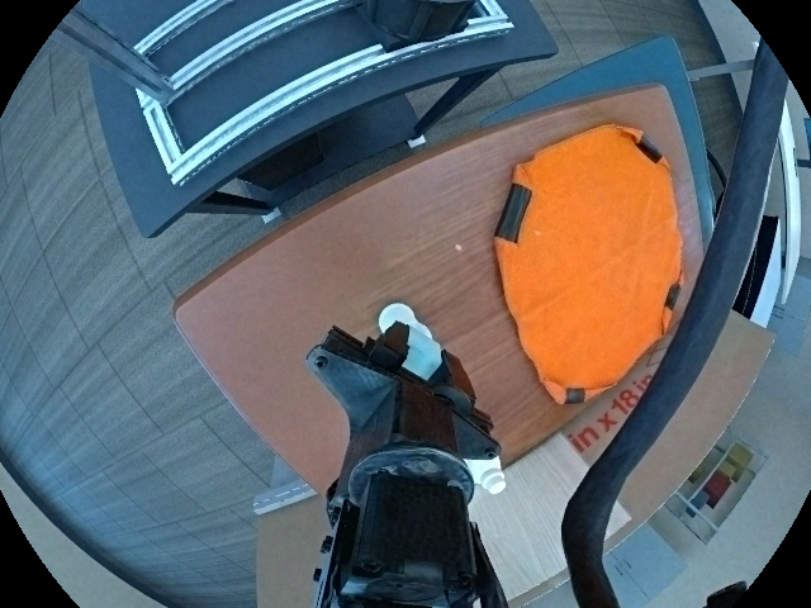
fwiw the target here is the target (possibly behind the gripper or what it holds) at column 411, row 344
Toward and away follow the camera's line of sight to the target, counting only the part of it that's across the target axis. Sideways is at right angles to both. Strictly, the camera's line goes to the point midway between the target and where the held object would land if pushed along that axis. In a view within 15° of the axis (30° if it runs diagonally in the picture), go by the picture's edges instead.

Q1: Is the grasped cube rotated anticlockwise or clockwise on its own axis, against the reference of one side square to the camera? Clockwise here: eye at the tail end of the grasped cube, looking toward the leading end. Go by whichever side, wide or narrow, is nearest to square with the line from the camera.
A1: clockwise
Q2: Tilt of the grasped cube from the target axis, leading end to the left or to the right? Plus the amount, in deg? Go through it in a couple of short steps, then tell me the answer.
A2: Leading end at (413, 348)
20 mm back along its center line: (412, 363)
If it were straight, that would be at (421, 362)
The difference has a component of 9.0 px to the left
At about 1.75 px/mm, that's 9.0 / 1.75 = 5.1 mm
Its tail end leans asin(5.1 / 20) = 15° that way, so its leading end points to the right
Answer: 15° right
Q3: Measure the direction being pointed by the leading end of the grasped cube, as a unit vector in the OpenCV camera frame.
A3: [0.06, -0.31, 0.95]
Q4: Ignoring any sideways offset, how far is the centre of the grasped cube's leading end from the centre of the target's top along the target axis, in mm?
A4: 6.4 mm
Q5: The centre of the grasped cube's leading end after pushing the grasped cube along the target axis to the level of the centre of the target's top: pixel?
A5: (411, 344)
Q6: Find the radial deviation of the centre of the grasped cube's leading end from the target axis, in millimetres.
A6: 0.2
